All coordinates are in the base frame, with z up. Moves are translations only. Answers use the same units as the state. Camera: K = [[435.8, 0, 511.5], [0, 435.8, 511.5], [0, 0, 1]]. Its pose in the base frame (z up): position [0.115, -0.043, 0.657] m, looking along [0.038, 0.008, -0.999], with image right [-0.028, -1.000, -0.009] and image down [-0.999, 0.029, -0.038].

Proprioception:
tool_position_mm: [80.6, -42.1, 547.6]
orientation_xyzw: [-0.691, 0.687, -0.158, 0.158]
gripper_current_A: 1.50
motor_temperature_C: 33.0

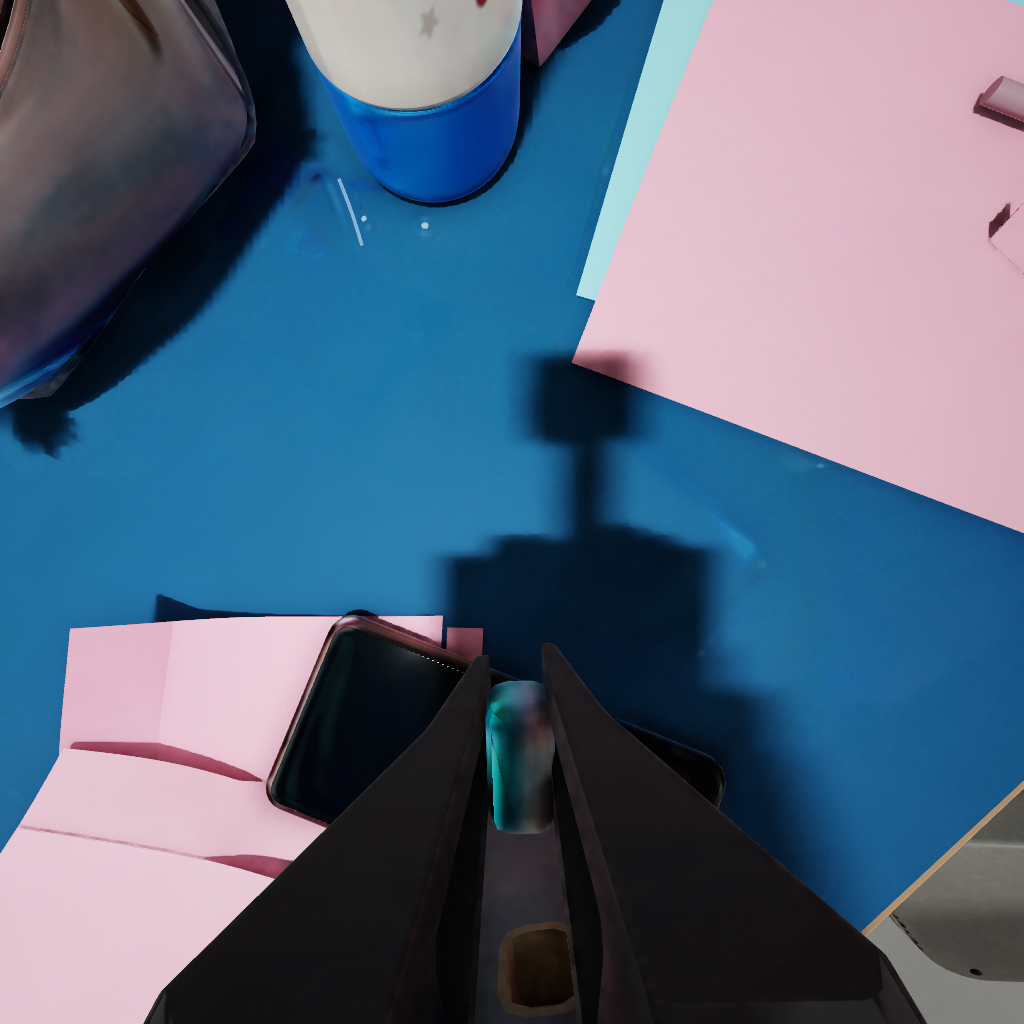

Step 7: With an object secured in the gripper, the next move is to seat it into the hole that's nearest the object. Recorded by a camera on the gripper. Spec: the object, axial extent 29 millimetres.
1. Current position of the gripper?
[80.6, -42.1, 547.6]
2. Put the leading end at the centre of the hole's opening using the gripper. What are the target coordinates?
[48.7, -45.0, 547.5]
